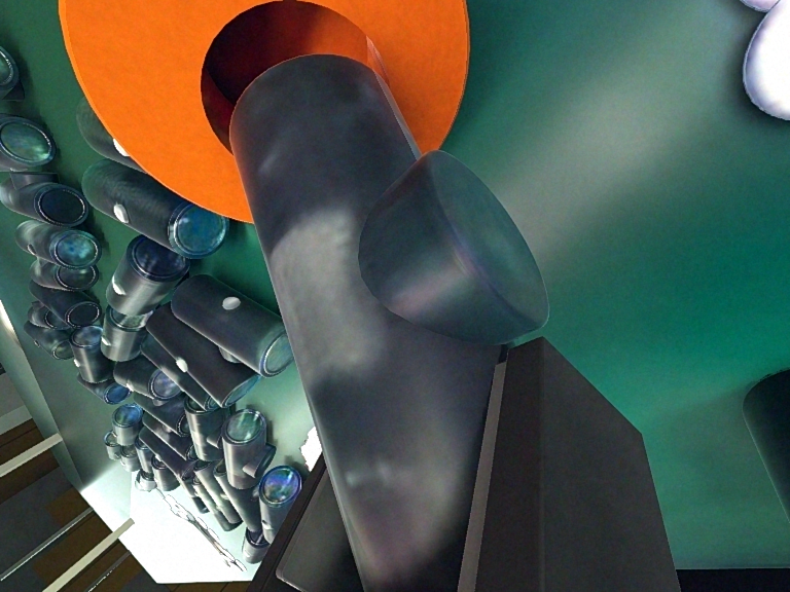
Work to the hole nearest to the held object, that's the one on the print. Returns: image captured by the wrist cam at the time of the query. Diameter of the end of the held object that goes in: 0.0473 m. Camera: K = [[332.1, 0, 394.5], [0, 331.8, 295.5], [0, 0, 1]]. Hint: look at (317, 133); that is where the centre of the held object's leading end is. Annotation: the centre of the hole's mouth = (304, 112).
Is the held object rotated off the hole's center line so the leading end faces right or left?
Left
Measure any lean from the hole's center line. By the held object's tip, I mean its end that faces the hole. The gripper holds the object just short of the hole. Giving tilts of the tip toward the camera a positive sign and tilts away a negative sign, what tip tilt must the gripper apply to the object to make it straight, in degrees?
-9°
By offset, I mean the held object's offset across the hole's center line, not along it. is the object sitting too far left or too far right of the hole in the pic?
too far right
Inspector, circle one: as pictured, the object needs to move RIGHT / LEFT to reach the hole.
Left
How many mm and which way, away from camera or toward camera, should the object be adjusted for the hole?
1.8 mm toward the camera.
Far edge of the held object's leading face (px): (329, 183)
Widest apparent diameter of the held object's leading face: 167 px
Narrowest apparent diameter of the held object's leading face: 135 px
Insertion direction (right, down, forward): [-0.28, -0.86, 0.43]
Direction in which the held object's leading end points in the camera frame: [-0.36, -0.89, 0.27]
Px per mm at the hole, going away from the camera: 3.3
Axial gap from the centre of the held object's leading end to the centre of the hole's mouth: 7.7 mm
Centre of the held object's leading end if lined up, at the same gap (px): (308, 129)
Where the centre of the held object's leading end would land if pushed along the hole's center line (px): (312, 116)
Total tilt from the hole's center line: 11°
